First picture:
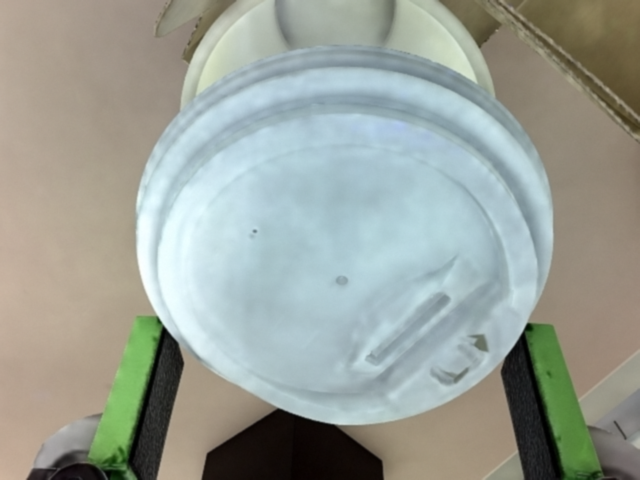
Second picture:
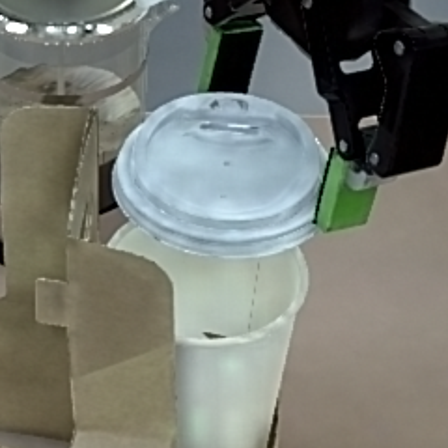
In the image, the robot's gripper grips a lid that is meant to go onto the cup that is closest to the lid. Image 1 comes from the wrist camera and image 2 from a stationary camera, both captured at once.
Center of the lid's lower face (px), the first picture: (341, 252)
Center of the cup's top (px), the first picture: (338, 139)
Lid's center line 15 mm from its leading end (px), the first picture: (341, 294)
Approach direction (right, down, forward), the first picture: [0.02, -0.56, 0.83]
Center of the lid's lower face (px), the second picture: (224, 183)
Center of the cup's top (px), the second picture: (203, 268)
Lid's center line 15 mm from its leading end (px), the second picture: (227, 155)
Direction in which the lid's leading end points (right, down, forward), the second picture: [-0.02, 0.77, 0.64]
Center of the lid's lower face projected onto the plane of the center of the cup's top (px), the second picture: (218, 262)
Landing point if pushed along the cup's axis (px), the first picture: (339, 163)
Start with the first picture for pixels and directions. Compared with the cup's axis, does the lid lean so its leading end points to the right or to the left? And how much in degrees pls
Right, 1 deg
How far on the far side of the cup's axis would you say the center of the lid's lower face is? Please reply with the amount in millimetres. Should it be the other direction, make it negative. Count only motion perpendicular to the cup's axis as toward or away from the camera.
7.7
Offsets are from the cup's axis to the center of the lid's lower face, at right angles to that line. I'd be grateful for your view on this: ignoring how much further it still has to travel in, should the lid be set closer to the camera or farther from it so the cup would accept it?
closer
